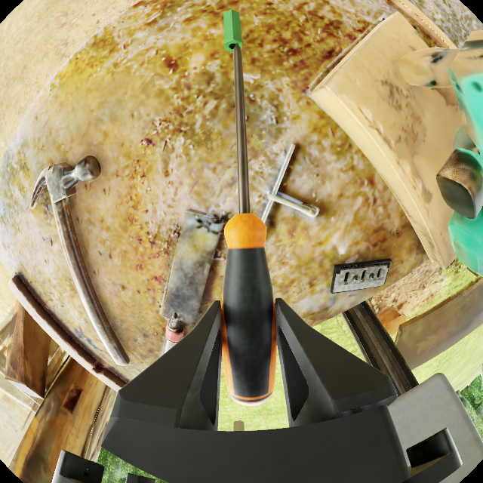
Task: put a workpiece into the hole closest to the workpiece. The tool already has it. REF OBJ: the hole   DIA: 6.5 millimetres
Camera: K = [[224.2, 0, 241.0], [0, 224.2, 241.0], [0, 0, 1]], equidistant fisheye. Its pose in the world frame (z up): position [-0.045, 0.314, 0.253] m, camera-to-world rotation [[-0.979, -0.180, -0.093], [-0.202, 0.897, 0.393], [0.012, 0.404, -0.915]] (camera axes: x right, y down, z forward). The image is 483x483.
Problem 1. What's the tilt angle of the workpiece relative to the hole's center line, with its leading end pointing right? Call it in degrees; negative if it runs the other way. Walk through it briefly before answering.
Leading end at (237, 43)
50 mm back along its center line: (239, 93)
If it were straight, that would be at (240, 93)
The difference has a component of 1.3 px left
At about 1.66 px/mm, that's 1.3 / 1.66 = 0.8 mm
Its tail end leans asin(0.8 / 50) = 1° that way, so its leading end points right
So: +1
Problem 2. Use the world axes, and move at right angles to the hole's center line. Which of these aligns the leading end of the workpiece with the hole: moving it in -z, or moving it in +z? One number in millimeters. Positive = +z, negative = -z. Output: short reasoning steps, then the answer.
Move right ≈ -2.8 mm, along [-0.97, -0.26, 0.01]
Move away from the camera ≈ 4.0 mm, along [-0.11, 0.37, -0.92]
z: -2.8 × 0.01 + 4.0 × -0.92 = -3.7 mm
So: -3.7
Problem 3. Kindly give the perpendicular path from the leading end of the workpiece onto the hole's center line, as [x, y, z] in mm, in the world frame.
[2.3, 2.2, -3.7]
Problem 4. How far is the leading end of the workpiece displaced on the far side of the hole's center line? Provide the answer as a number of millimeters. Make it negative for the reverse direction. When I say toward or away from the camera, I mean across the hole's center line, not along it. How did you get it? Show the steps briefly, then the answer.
Leading end at (237, 43), hole at (233, 46)
Gap along the axis ≈ 1.3 mm
Pushed straight in, it lands at (237, 42)
Its miss has a component of 3.7 px toward the camera
Scale that way ≈ 0.94 px/mm
Offset = 3.7 / 0.94 = 3.9 mm
So: -3.9
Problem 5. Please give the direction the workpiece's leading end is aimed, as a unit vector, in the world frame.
[0.22, -0.89, -0.40]
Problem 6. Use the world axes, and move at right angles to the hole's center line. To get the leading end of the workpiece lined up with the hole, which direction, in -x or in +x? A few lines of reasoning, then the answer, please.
Move right ≈ -2.8 mm, along [-0.97, -0.26, 0.01]
Move away from the camera ≈ 4.0 mm, along [-0.11, 0.37, -0.92]
x: -2.8 × -0.97 + 4.0 × -0.11 = 2.3 mm
So: +x
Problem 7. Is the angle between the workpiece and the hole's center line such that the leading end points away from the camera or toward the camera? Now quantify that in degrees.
away, 1°
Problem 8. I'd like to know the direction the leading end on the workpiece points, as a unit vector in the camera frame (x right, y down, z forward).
[-0.04, -1.00, -0.01]
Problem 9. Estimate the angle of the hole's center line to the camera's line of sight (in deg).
41°
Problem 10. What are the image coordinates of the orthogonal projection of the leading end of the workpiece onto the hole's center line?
(233, 47)
